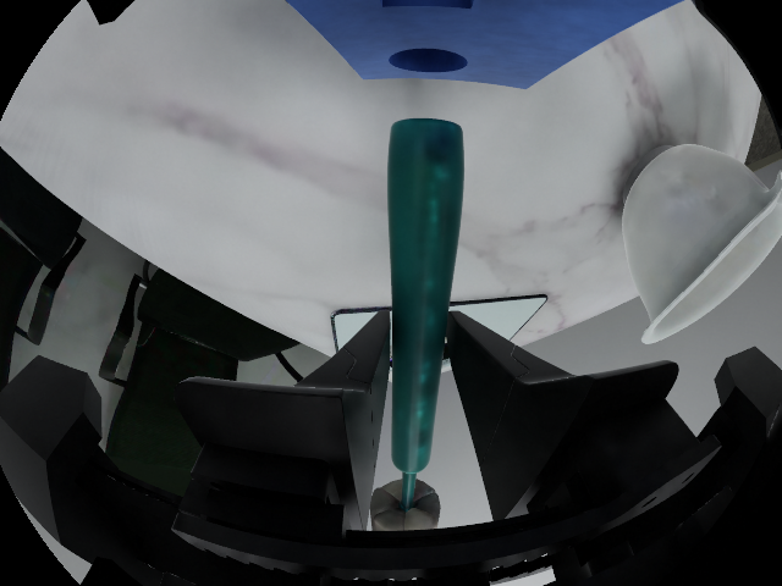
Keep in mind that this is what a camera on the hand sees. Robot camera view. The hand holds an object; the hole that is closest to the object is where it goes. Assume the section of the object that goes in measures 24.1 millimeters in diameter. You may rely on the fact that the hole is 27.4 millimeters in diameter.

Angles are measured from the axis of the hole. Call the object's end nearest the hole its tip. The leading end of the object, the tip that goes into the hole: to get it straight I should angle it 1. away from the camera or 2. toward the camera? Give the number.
2
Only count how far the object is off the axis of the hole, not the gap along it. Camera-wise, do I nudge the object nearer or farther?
farther
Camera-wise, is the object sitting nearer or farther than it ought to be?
nearer
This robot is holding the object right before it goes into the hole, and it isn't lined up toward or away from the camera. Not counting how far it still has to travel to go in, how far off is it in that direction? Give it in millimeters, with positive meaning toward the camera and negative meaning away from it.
+12.2 mm
